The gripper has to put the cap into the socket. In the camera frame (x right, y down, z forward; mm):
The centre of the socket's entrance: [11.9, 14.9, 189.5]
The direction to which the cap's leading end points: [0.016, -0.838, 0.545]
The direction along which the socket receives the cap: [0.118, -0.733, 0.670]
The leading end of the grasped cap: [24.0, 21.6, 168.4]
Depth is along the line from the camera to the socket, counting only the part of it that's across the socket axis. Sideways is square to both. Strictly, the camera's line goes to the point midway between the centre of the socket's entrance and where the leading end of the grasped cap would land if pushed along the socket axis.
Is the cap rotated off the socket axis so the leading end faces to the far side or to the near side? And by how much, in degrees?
Near side, 10 degrees
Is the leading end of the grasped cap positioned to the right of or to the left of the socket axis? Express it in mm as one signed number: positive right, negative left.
14.7
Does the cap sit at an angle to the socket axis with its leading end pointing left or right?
Left
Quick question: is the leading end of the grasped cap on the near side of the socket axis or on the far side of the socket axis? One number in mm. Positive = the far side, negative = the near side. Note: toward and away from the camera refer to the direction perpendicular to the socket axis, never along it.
-10.5
